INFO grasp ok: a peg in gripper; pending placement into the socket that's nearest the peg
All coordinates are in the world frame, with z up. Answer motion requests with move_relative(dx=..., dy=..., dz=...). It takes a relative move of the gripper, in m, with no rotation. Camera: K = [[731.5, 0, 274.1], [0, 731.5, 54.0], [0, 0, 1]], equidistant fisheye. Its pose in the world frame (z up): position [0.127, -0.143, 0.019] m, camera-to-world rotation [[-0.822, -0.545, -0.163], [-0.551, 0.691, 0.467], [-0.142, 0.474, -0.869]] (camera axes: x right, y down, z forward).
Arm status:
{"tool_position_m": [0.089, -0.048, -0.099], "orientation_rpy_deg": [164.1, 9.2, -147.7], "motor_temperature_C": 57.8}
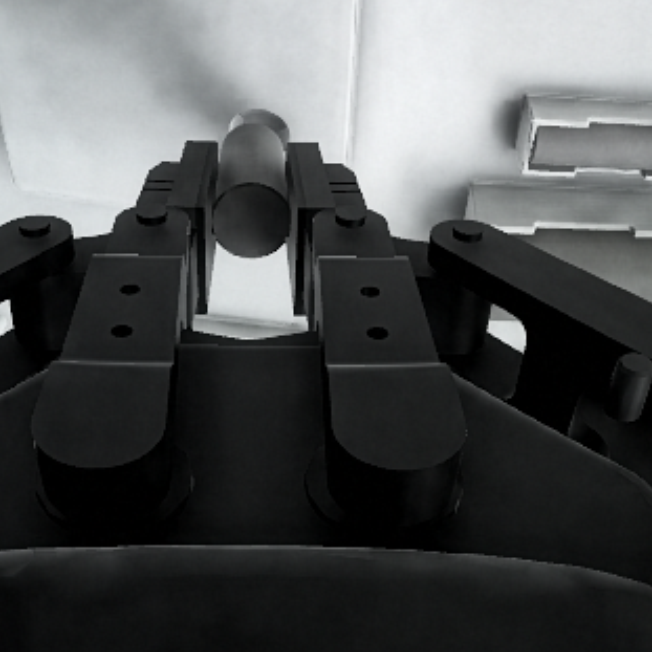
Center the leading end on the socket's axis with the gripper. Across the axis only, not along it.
move_relative(dx=-0.001, dy=0.002, dz=0.000)
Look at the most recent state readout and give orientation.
[164.1, 9.2, -147.7]
